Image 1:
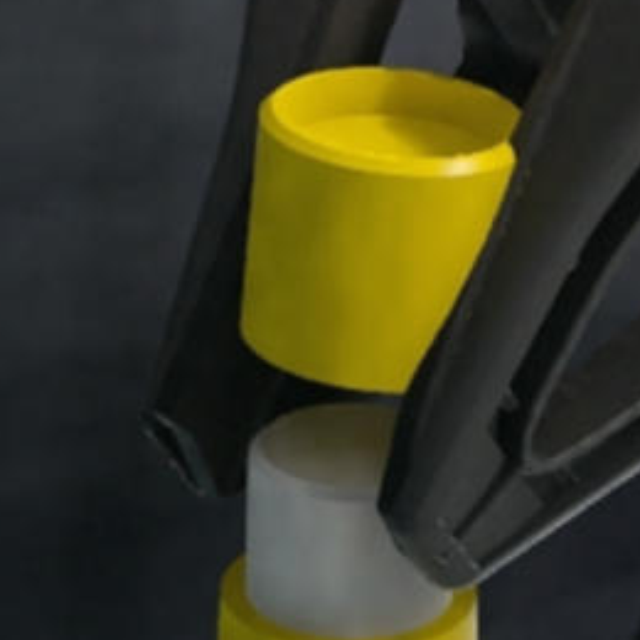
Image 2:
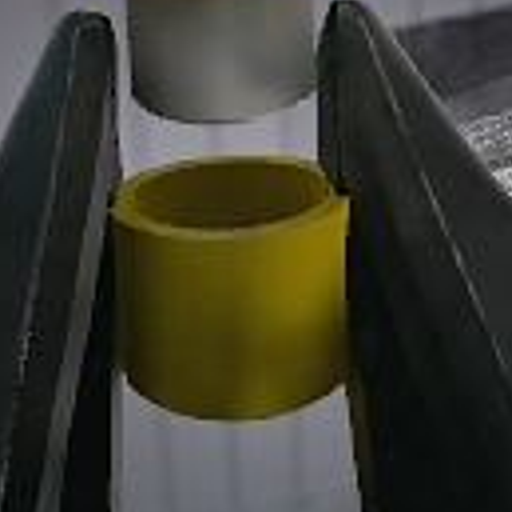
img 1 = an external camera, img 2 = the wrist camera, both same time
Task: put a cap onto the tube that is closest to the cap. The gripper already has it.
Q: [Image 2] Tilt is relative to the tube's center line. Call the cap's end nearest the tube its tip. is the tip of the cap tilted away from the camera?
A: yes
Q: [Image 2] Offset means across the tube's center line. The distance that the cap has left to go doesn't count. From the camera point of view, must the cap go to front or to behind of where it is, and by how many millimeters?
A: To behind, 3.0 mm
